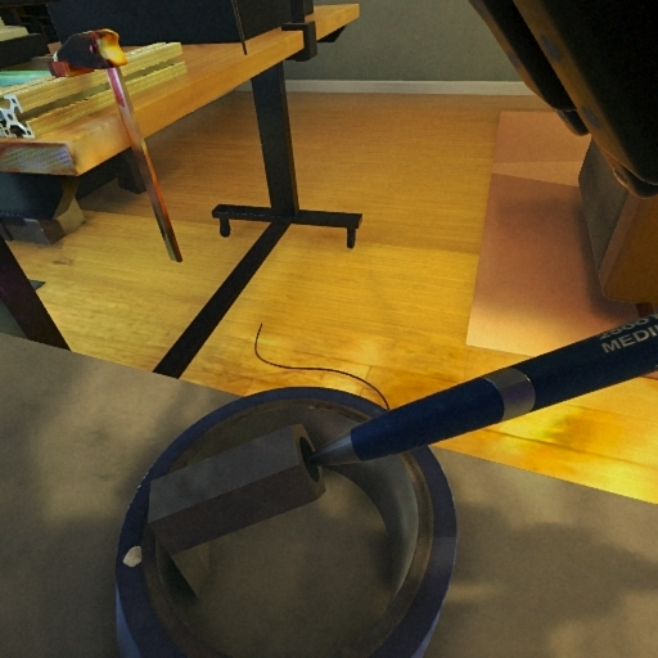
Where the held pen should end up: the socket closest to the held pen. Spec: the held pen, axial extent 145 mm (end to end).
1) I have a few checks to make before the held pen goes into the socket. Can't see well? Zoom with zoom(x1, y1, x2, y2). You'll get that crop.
zoom(280, 370, 450, 540)
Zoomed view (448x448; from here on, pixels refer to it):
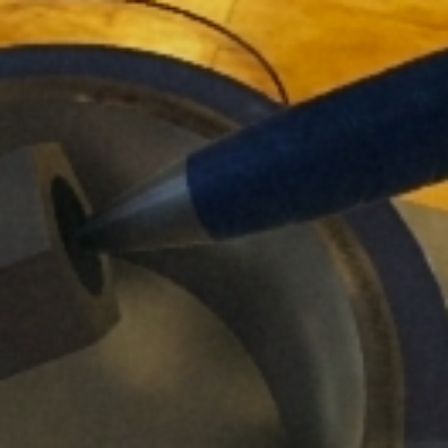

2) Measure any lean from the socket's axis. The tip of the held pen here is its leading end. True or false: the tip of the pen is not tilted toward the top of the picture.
False

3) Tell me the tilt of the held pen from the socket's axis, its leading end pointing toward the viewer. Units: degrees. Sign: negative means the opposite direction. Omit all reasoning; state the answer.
-14

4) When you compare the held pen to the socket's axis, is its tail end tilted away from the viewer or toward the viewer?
Toward
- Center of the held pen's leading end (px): (82,238)
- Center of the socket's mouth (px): (77,235)
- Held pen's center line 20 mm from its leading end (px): (264,176)
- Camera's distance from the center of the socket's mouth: 12.2 cm
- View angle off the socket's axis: 76 degrees
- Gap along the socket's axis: 0.8 mm
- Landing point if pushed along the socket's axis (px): (75,241)
